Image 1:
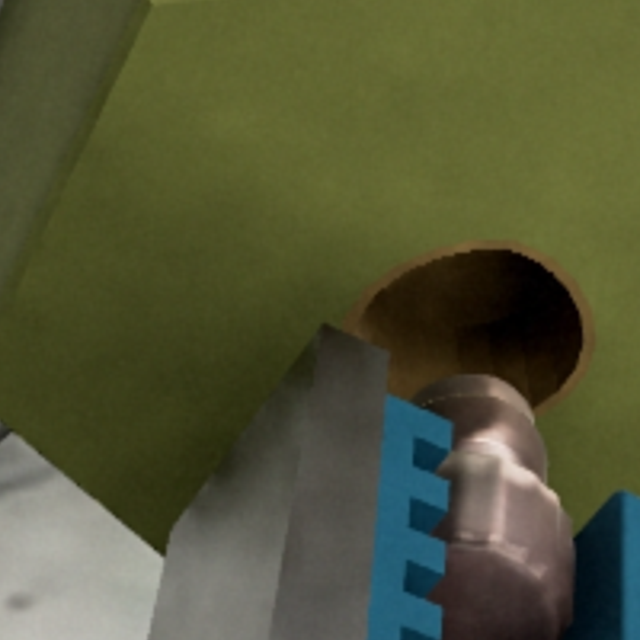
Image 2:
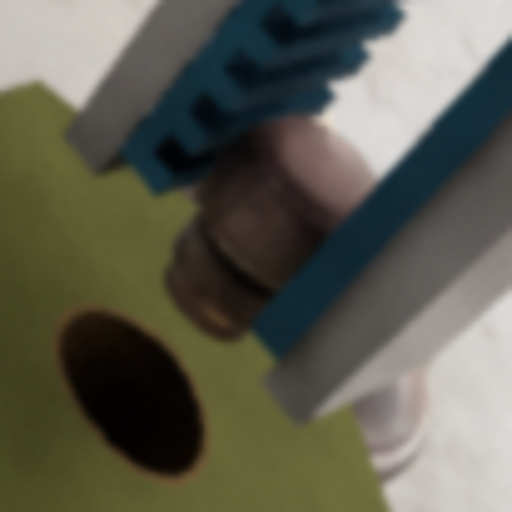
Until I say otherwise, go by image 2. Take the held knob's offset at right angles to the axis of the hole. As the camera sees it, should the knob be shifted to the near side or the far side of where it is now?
the near side

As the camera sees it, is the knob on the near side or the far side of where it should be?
the far side

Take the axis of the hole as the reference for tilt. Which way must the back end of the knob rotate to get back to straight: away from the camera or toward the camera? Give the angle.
Away from the camera, 3°

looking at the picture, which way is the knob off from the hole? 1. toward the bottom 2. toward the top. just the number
2

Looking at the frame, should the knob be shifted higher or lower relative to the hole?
Lower

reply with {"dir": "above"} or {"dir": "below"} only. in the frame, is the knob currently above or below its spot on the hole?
{"dir": "above"}

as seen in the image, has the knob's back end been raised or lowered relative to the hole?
it's been raised.

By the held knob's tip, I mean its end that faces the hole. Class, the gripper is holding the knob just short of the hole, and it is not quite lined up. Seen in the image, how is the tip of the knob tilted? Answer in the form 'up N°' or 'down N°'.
down 6°
